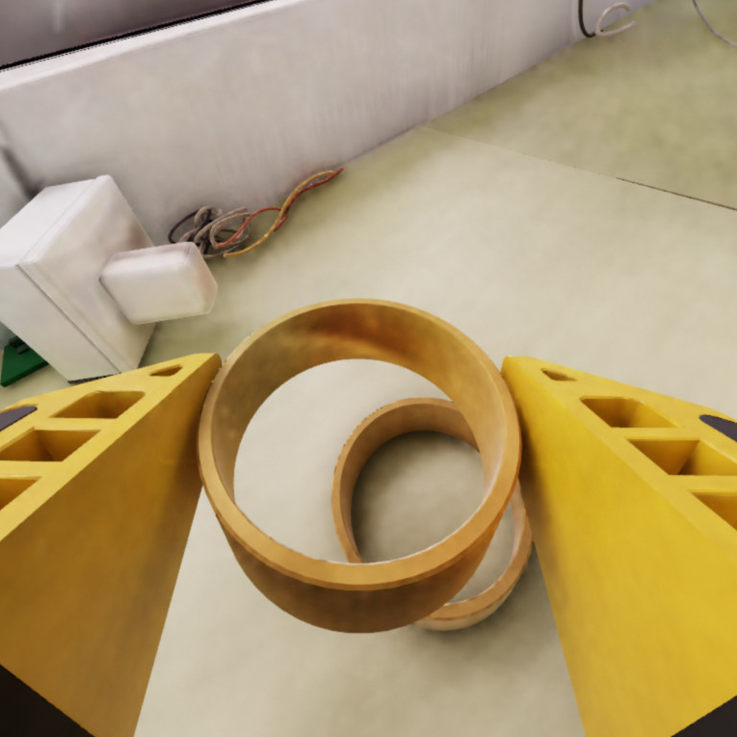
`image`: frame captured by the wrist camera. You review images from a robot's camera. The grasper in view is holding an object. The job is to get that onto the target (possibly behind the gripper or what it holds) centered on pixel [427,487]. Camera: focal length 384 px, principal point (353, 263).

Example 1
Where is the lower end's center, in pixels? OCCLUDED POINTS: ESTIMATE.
(358, 452)
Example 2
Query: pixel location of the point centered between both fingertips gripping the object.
(358, 370)
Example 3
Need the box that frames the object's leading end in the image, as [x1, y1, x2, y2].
[219, 352, 498, 634]
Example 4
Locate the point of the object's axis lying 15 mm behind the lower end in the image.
(358, 417)
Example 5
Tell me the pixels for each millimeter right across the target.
3.0
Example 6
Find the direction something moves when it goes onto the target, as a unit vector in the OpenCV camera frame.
[0.15, 0.74, 0.65]
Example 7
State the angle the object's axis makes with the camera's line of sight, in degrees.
30
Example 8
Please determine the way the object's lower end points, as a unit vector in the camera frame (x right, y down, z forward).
[0.01, 0.83, 0.56]
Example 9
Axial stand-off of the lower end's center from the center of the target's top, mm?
42.9 mm
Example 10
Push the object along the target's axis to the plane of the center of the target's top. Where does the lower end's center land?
(376, 507)
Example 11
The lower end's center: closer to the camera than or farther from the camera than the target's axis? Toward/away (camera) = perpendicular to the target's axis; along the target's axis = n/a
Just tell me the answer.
Closer
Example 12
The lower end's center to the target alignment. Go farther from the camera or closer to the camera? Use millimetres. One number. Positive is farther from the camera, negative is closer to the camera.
3.3
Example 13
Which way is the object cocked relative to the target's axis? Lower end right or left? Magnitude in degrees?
9 degrees left
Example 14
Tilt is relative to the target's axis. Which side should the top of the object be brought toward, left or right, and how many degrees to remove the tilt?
Left, 9°
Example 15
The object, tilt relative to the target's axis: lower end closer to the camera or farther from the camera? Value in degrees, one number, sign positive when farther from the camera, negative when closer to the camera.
-6
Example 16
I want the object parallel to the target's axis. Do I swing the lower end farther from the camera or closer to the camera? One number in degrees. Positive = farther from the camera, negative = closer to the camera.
6
